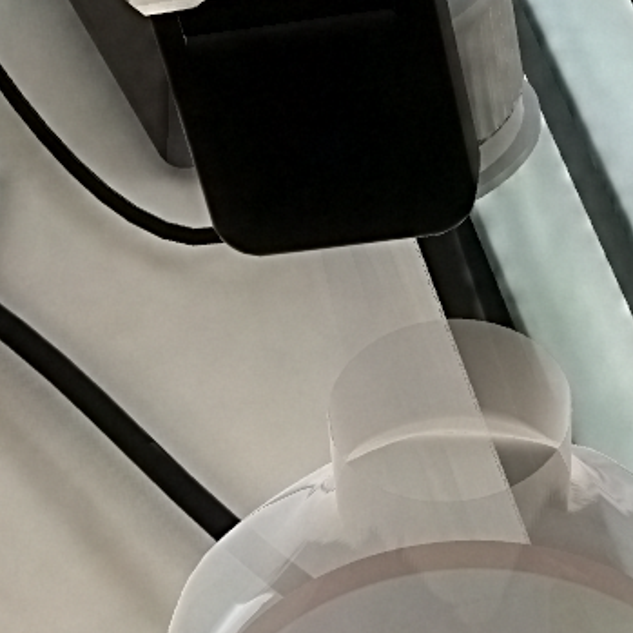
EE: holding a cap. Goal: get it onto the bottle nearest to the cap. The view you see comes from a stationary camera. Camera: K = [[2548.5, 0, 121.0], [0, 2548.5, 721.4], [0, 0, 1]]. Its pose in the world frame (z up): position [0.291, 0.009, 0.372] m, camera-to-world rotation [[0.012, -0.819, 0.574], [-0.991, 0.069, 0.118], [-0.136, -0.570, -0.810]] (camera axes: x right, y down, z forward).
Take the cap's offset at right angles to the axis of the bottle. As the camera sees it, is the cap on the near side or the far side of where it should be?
the far side
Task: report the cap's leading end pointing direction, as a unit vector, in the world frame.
[-0.21, -0.11, -0.97]
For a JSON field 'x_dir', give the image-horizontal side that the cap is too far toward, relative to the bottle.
left
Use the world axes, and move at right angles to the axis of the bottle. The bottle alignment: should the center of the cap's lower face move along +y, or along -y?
-y
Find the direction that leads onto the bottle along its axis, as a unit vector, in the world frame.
[0.00, 0.00, -1.00]
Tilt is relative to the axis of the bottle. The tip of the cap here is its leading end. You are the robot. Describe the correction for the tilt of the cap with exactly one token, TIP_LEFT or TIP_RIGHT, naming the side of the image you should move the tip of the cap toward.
TIP_LEFT
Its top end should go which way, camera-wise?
Toward the camera.
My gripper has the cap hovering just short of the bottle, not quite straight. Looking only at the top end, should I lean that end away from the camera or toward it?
Toward the camera.
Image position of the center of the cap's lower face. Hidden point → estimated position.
[384, 150]
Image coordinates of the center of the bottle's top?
[452, 492]
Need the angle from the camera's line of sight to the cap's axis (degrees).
60°
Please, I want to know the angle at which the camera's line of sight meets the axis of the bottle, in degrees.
40°
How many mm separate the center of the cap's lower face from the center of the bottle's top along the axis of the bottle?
34.6 mm
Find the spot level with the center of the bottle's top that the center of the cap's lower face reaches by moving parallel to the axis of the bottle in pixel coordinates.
[402, 414]
